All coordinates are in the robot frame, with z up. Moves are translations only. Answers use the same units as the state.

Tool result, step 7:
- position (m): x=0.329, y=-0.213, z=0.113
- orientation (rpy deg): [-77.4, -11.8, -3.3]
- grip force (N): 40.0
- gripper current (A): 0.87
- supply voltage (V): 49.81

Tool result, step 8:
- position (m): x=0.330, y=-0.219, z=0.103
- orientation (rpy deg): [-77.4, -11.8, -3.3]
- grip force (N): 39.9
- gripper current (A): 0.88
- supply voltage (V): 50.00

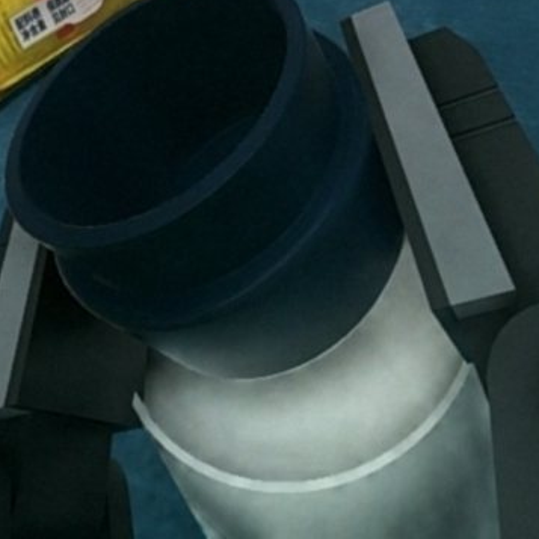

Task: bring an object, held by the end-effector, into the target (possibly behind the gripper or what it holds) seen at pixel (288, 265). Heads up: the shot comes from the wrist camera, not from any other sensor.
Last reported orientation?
[-77.4, -11.8, -3.3]

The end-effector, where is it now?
x=0.330, y=-0.219, z=0.103
